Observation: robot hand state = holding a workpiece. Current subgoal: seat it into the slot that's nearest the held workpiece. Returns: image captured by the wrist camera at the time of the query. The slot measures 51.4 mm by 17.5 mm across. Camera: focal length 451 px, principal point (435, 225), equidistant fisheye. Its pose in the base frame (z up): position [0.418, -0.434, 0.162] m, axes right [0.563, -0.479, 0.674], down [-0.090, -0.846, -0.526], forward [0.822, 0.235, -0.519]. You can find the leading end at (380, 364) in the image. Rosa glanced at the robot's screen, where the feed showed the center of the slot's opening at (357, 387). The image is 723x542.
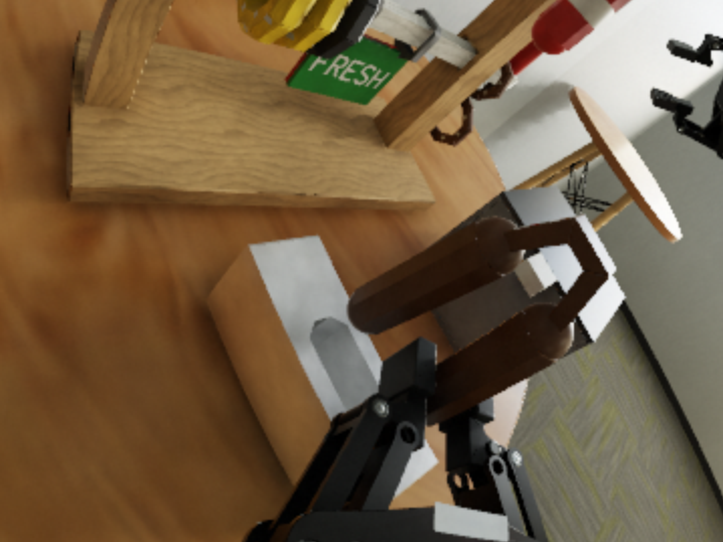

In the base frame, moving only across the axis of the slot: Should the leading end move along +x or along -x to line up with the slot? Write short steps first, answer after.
Move down in the image ≈ 3.0 mm, along [0.02, -1.00, 0.00]
Move farther from the camera ≈ -7.8 mm, along [1.00, 0.02, 0.00]
x: 3.0 × 0.02 + -7.8 × 1.0 = -7.7 mm
Answer: -x
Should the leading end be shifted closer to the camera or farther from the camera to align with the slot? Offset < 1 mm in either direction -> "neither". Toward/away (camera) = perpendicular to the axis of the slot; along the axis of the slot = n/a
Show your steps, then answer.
Leading end at (380, 364), slot at (357, 387)
Gap along the axis ≈ 6.8 mm
Pushed straight in, it lands at (368, 370)
Its miss has a component of 17.6 px farther from the camera
Scale that way ≈ 2.25 px/mm
Offset = 17.6 / 2.25 = 7.8 mm
Answer: Closer
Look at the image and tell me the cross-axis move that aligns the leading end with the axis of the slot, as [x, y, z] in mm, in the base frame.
[-7.8, -3.2, 0.0]
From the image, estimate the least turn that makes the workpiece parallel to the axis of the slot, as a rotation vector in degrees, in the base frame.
[-1, -2, 0]
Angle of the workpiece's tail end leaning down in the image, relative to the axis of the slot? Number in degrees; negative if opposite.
1
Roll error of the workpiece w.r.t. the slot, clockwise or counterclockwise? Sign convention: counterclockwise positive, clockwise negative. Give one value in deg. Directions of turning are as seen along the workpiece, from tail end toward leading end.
2
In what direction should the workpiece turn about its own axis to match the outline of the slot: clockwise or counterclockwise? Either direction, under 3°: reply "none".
none
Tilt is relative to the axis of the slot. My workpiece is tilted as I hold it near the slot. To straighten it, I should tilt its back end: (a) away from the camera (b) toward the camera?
b
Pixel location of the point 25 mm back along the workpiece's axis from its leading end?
(433, 337)
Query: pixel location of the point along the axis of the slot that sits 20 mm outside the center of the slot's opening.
(395, 367)
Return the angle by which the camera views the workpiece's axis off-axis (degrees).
45
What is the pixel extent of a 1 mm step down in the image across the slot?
3.0
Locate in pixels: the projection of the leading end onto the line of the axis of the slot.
(369, 381)
